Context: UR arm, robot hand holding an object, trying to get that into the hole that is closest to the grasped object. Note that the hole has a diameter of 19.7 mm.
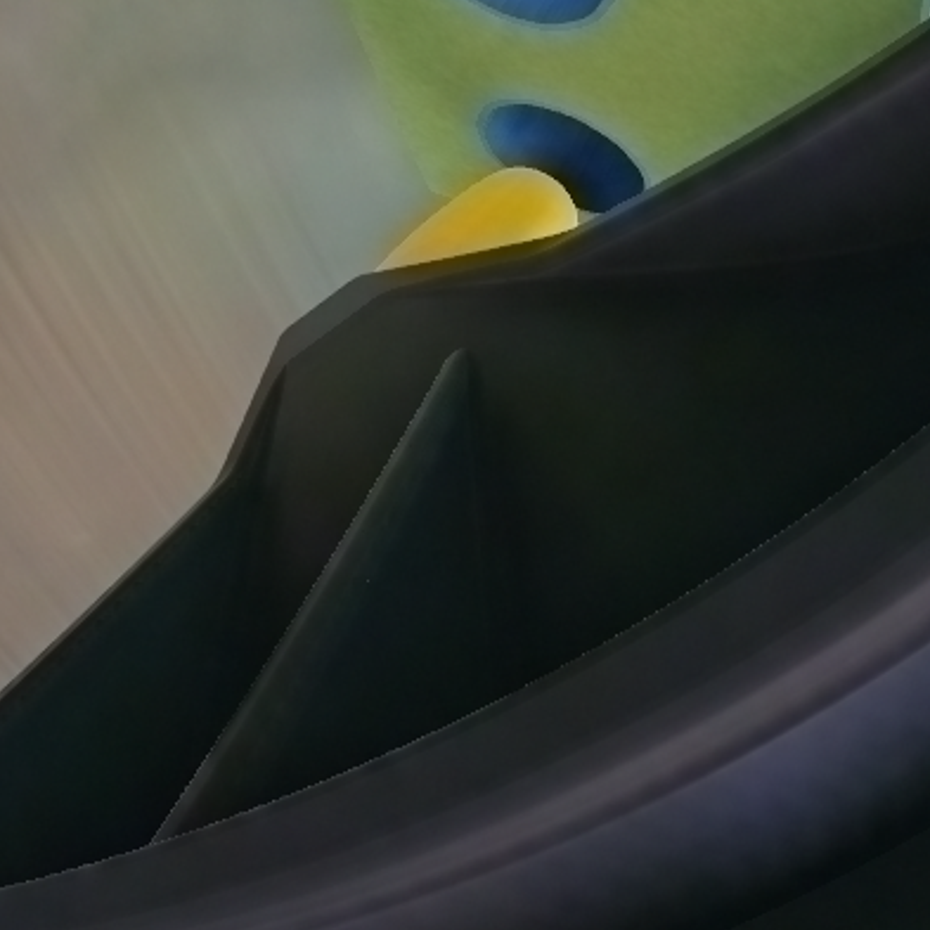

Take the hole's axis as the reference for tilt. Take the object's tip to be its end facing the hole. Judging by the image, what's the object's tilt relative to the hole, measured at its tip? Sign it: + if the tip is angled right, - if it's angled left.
7.0°
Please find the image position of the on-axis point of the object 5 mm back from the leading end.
(525, 217)
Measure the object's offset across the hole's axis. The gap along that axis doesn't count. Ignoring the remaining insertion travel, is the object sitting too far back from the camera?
Yes.
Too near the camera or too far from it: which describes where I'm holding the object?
Too far from it.
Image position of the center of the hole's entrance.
(563, 161)
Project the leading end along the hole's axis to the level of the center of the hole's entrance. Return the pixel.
(555, 173)
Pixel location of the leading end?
(549, 184)
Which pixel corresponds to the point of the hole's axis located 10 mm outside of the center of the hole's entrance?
(523, 235)
